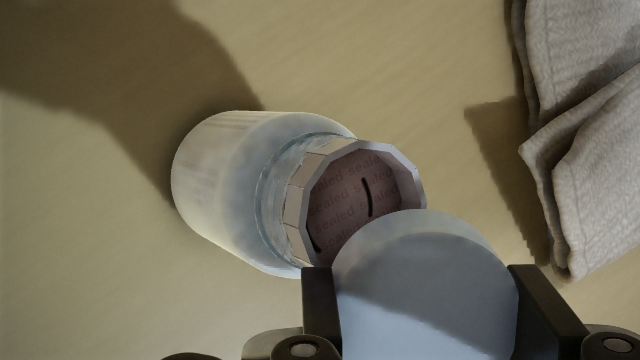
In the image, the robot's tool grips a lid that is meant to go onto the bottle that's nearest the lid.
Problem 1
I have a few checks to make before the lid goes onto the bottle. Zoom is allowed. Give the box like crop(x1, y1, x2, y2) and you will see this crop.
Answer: crop(240, 40, 560, 360)
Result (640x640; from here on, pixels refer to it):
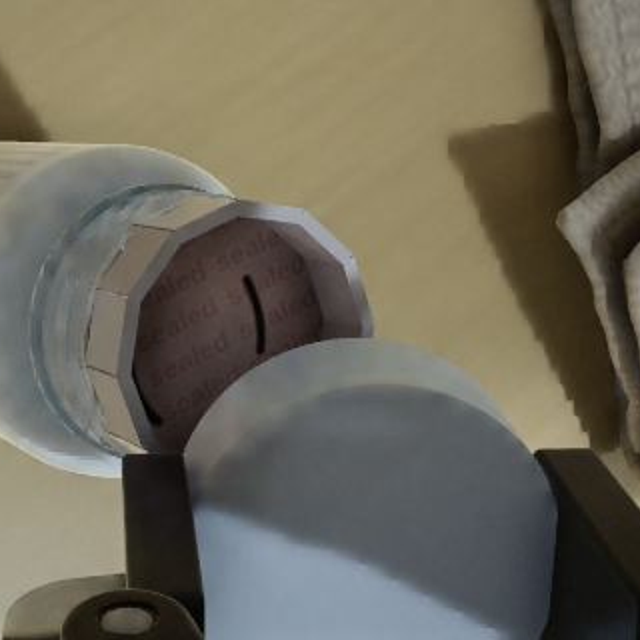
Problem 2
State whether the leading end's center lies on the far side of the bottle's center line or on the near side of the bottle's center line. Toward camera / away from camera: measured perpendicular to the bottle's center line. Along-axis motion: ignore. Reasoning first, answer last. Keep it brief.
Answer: Leading end at (349, 505), bottle at (252, 348)
Gap along the axis ≈ 11.2 mm
Pushed straight on, it lands at (300, 484)
Its miss has a component of 90.5 px to the far side
Scale that way ≈ 6.43 px/mm
Offset = 90.5 / 6.43 = 14.1 mm
Final answer: Far side
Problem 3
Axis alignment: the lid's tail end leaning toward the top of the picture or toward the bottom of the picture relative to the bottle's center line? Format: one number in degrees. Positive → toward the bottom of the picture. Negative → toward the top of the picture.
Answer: 18
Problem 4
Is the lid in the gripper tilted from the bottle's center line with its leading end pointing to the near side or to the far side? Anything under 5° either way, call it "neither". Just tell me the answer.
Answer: Far side
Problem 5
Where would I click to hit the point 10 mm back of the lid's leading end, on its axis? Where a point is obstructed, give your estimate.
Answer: (362, 541)
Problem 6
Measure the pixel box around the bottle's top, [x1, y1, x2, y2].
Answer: [117, 200, 374, 493]
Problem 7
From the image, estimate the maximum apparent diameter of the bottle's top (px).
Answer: 296
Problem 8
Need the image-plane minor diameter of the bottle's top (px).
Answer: 250
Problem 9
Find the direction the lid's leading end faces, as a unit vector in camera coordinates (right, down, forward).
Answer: [-0.02, -0.27, 0.96]
